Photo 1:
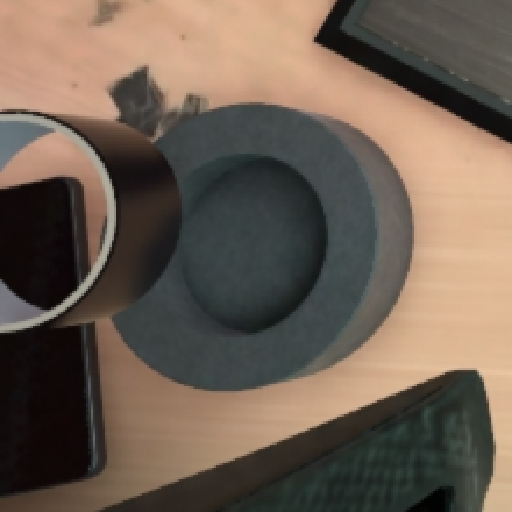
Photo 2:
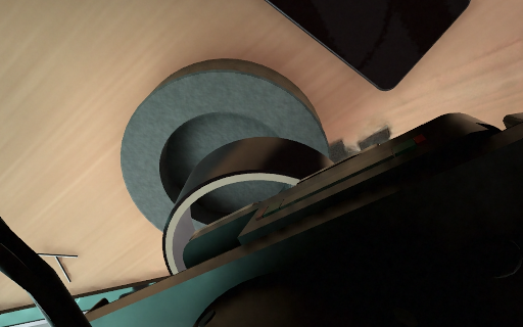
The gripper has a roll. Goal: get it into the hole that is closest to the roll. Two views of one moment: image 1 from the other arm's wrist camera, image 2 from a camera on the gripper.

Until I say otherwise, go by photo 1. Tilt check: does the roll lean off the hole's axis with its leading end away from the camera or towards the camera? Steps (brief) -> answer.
If it were straight, the roll would be seen about 44° from end-on
It's seen about 42° from end-on
Its tail end leans 44 - 42 = 2° towards the camera, so its leading end points away from the camera
Answer: Away
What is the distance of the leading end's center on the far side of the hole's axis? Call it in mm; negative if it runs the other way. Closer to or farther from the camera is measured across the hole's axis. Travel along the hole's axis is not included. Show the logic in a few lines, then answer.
Photo 1: leading end at [77, 219], hole at [237, 244]
Photo 2: leading end at [267, 216], hole at [226, 175]
Let g be the gap along the axis, d the offset away from photo 1's camera, and s the offset downward in photo 1
s ≈ -10.6 mm
In photo 1 it looks 53.7 mm out along the axis: 0.61 g + 0.79 d + 0.01 s = 53.7
In photo 2 it looks 16.0 mm out along the axis: 0.51 g - 0.7 d - 0.5 s = 16.0
Solving: g = 55.6 mm, d = 25.2 mm
Answer: 25.2
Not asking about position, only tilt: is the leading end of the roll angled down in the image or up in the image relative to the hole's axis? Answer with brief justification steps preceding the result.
Leading end at [77, 219]
30 mm back along its center line: [5, 221]
If it were straight, that would be at [2, 217]
The difference has a component of 4.0 px down in the image
At about 2.69 px/mm, that's 4.0 / 2.69 = 1.5 mm
Its tail end leans asin(1.5 / 30) = 3° that way, so its leading end points up in the image
Answer: Up
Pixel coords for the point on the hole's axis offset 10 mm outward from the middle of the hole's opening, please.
[221, 244]
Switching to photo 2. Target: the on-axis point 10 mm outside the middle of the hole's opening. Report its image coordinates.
[224, 183]
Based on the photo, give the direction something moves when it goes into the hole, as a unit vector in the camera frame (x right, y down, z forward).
[0.01, -0.48, 0.88]
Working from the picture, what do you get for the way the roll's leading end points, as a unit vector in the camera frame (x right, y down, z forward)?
[0.07, -0.47, 0.88]
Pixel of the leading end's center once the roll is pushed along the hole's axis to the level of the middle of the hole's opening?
[266, 162]
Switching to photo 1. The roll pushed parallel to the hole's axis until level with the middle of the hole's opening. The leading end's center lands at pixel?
[187, 221]
